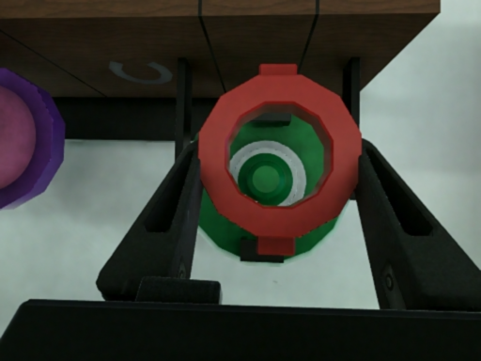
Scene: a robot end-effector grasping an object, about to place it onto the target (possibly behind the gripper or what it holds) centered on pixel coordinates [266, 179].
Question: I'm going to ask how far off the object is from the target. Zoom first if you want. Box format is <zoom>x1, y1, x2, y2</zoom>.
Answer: <zoom>150, 10, 400, 260</zoom>
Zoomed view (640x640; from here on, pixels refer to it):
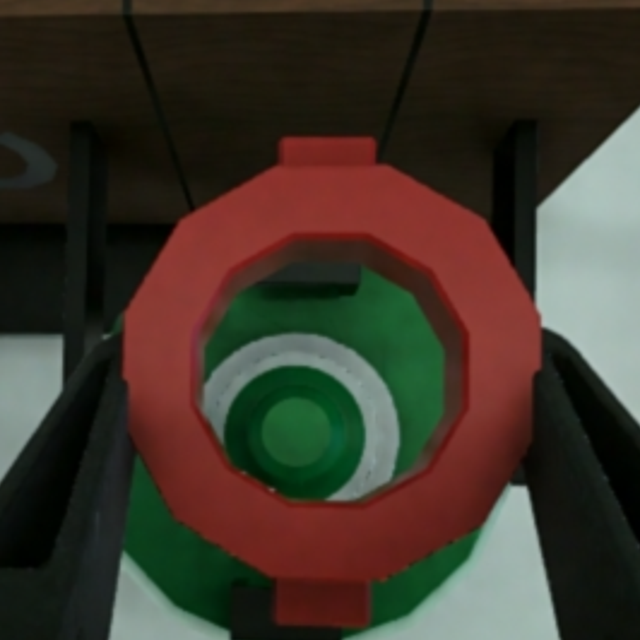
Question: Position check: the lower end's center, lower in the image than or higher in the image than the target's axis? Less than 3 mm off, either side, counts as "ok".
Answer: Higher
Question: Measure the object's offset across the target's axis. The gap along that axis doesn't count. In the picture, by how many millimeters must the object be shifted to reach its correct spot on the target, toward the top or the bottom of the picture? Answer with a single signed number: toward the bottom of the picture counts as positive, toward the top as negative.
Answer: +7 mm
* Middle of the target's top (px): (296, 431)
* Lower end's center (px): (322, 380)
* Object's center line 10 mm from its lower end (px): (326, 372)
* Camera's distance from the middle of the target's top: 15.2 cm
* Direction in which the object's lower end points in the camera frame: [0.06, 0.05, 1.00]
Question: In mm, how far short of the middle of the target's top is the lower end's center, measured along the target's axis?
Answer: Unclear when looking along the axis: about 21 to 38 mm. A look from the side would settle it.
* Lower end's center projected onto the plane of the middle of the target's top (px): (314, 395)
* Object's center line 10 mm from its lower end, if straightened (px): (326, 373)
